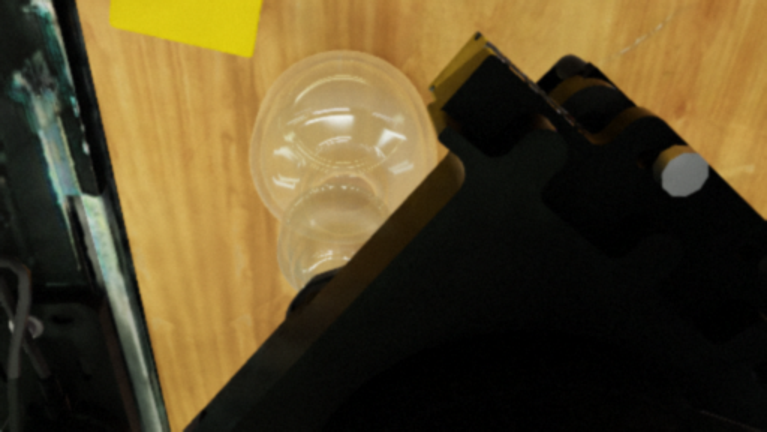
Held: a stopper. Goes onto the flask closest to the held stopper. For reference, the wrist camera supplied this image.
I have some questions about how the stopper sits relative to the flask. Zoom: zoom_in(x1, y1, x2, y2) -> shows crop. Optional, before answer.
zoom_in(180, 120, 390, 330)
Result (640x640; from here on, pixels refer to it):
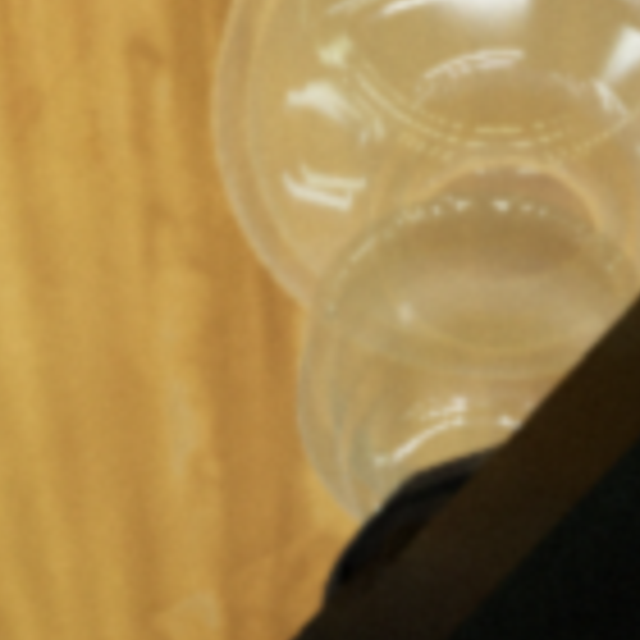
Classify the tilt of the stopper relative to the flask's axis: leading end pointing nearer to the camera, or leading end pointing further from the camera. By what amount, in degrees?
7° further
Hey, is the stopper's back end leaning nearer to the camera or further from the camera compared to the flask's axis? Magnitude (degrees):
7° nearer
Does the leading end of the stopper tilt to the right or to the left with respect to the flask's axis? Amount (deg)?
0°
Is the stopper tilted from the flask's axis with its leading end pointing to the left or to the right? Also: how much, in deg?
0°
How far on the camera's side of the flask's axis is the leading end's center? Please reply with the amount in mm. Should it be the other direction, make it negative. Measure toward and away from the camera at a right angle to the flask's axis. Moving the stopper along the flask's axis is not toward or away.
1
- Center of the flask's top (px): [505, 254]
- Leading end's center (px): [482, 350]
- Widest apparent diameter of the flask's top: 251 px
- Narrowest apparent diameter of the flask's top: 209 px
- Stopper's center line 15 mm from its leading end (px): [481, 418]
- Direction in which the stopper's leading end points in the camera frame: [-0.06, -0.44, 0.90]
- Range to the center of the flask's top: 24.1 cm
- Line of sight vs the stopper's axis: 28°
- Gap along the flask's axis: 21 mm
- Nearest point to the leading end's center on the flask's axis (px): [507, 355]
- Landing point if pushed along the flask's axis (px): [481, 249]
